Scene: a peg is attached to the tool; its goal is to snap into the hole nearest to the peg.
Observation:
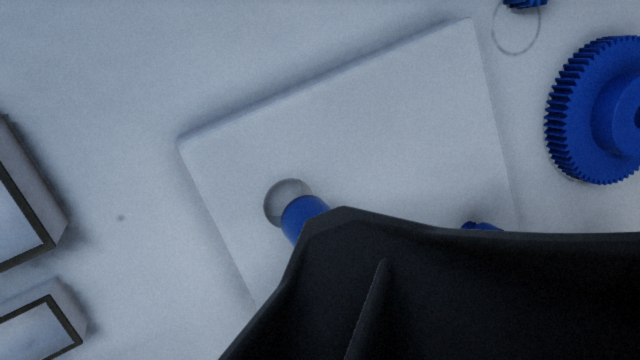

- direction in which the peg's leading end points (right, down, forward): [-0.37, -0.28, 0.89]
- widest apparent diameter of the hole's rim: 52 px
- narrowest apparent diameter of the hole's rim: 48 px
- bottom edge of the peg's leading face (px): (304, 242)
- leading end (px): (304, 219)

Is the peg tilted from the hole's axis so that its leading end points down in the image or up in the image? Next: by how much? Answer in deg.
up, 3°

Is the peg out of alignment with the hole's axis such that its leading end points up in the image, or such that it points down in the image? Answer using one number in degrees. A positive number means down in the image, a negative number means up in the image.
-3
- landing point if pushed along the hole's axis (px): (297, 210)
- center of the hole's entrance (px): (289, 204)
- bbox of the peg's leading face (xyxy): [280, 194, 328, 242]

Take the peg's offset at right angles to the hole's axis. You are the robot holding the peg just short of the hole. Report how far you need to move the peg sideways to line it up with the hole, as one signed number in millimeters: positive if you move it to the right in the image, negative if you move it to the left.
-2.5 mm

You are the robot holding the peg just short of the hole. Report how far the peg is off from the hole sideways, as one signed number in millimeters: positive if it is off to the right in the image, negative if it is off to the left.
+2.5 mm
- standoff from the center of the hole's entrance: 8.2 mm
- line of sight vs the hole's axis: 24°

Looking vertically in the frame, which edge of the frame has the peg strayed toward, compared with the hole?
The bottom edge

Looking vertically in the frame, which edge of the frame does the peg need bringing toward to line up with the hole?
The top edge
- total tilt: 3°
